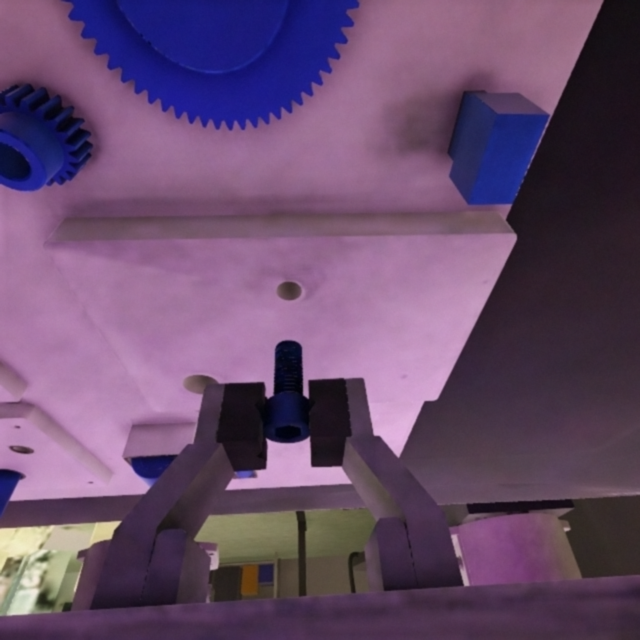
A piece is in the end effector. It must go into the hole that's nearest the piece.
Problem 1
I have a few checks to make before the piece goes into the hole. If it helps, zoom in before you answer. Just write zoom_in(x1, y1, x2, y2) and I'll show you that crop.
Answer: zoom_in(180, 190, 450, 460)
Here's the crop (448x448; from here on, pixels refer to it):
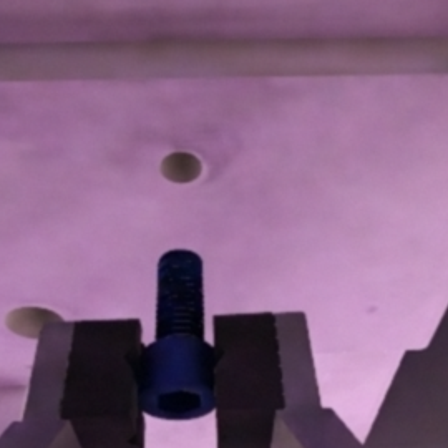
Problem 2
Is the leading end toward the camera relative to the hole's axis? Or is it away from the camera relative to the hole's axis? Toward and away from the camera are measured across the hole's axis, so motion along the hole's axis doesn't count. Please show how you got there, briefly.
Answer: Leading end at (180, 261), hole at (181, 168)
Gap along the axis ≈ 27.1 mm
Pushed straight in, it lands at (181, 162)
Its miss has a component of 5.8 px toward the camera
Scale that way ≈ 3.44 px/mm
Offset = 5.8 / 3.44 = 1.7 mm
So: Toward
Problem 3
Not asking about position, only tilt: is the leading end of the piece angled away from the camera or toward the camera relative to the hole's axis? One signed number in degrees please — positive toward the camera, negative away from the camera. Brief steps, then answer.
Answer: If it were straight, the piece would be seen about 52° from end-on
It's seen about 50° from end-on
Its tail end leans 52 - 50 = 2° toward the camera, so its leading end points away from the camera
So: -2
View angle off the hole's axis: 43°
